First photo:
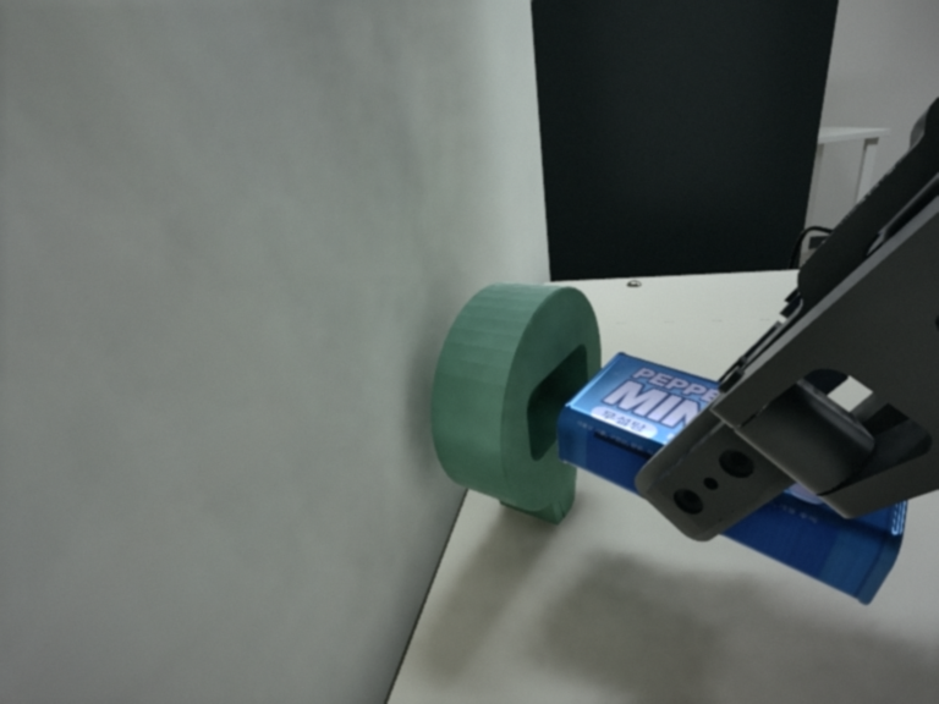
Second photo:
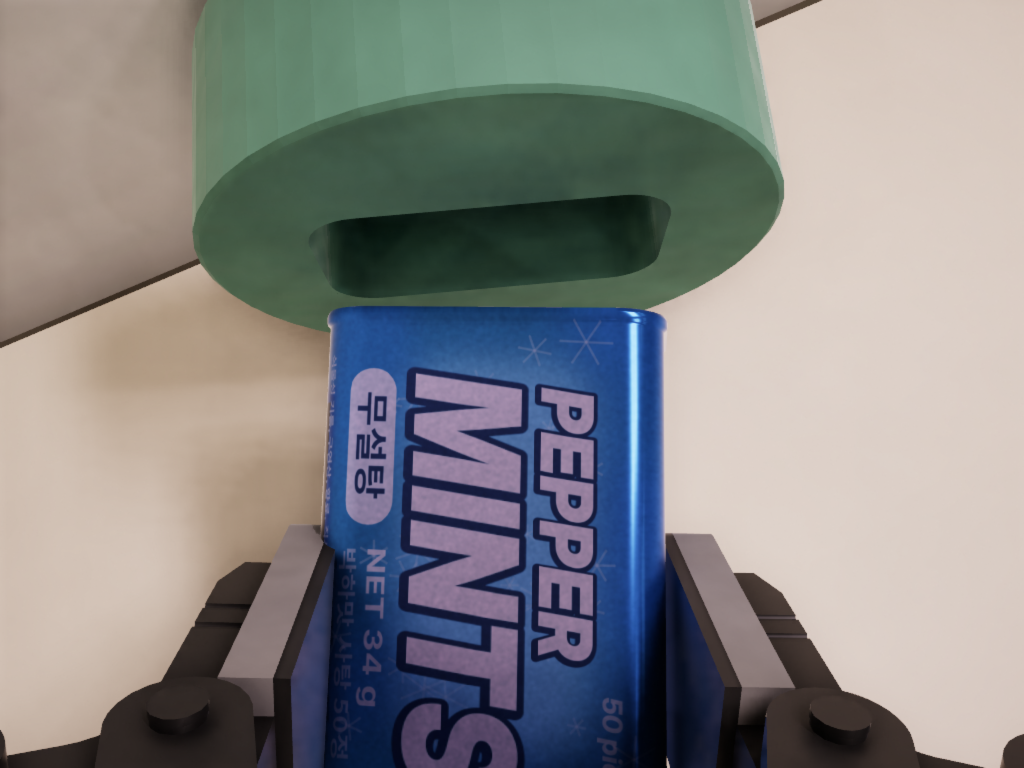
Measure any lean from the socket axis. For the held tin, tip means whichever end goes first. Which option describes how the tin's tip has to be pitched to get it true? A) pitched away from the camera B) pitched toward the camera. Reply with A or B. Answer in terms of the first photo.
B

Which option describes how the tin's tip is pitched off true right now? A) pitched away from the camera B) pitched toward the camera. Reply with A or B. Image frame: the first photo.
A

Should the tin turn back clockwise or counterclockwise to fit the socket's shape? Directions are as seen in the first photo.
clockwise

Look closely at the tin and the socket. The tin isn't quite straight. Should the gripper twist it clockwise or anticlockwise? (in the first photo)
clockwise

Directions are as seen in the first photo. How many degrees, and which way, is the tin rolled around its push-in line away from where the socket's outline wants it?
6.9° counterclockwise.

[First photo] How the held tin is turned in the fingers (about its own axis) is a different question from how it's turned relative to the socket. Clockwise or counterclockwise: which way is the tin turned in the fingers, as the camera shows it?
counterclockwise

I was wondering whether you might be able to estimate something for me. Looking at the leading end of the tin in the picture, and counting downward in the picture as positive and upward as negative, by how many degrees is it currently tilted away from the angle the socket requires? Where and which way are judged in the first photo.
-9.4°

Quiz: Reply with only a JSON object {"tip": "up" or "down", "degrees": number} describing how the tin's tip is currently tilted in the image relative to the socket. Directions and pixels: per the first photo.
{"tip": "up", "degrees": 9.4}

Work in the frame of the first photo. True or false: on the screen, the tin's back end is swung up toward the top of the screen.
False
